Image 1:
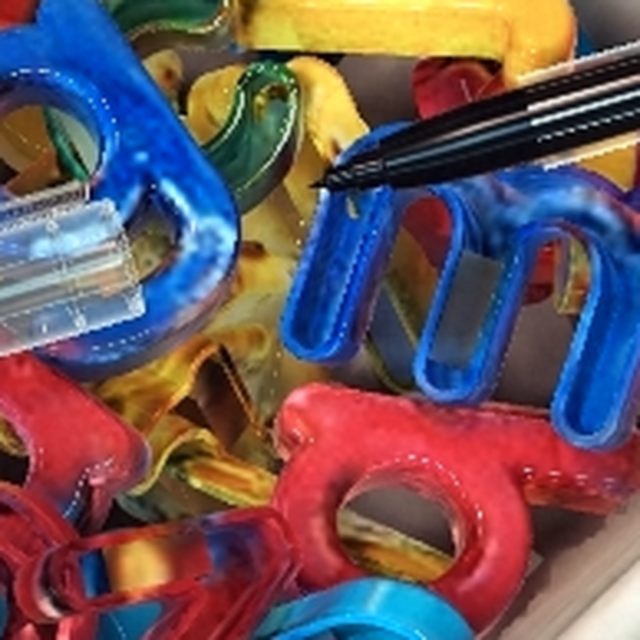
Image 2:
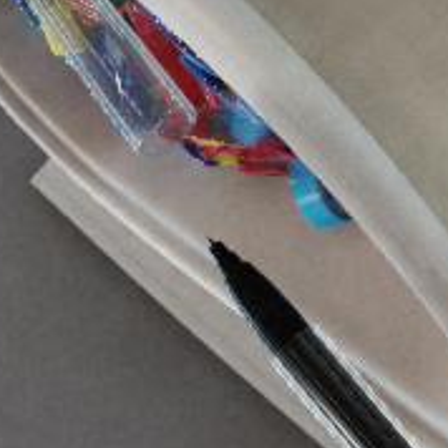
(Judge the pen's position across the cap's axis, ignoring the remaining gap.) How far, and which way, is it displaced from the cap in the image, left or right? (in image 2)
4.4 mm left
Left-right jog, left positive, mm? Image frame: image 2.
-4.4 mm
